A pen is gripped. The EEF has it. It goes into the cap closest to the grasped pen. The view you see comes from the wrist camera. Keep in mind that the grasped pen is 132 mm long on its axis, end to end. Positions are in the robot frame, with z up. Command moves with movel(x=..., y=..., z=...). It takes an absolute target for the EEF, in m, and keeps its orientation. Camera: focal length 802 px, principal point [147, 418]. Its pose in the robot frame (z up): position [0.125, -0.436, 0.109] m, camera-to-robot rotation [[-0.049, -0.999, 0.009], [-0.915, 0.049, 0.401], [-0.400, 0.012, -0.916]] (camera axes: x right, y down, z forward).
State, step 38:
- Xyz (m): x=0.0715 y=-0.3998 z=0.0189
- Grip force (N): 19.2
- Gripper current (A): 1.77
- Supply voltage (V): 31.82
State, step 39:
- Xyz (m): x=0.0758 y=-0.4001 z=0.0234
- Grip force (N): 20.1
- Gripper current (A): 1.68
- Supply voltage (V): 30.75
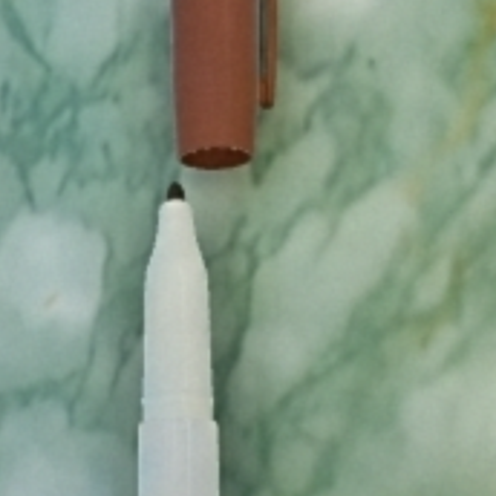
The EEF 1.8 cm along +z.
movel(x=0.0758, y=-0.4001, z=0.0414)
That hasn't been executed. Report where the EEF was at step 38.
x=0.0715 y=-0.3998 z=0.0189
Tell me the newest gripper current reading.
1.68 A
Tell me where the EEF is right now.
x=0.0758 y=-0.4001 z=0.0234
